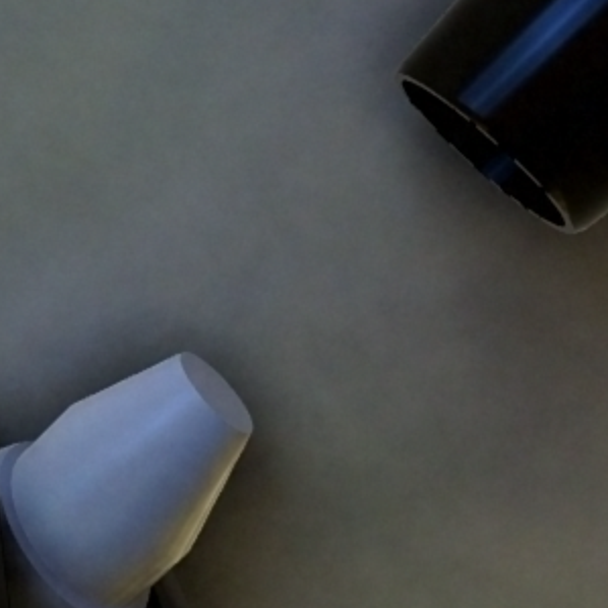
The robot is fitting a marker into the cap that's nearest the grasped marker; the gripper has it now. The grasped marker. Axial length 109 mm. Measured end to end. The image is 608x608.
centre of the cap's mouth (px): (478, 151)
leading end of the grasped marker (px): (216, 391)
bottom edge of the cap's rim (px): (563, 227)
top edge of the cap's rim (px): (401, 81)
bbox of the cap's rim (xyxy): [401, 80, 565, 226]
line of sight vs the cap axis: 82.0 degrees
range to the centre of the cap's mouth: 5.8 cm
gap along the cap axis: 26.7 mm
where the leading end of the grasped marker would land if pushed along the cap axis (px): (472, 151)
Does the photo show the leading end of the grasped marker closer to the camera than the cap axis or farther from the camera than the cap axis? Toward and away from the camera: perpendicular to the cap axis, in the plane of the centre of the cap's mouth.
farther
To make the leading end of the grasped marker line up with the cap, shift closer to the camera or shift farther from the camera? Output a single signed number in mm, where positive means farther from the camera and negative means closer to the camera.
-2.0
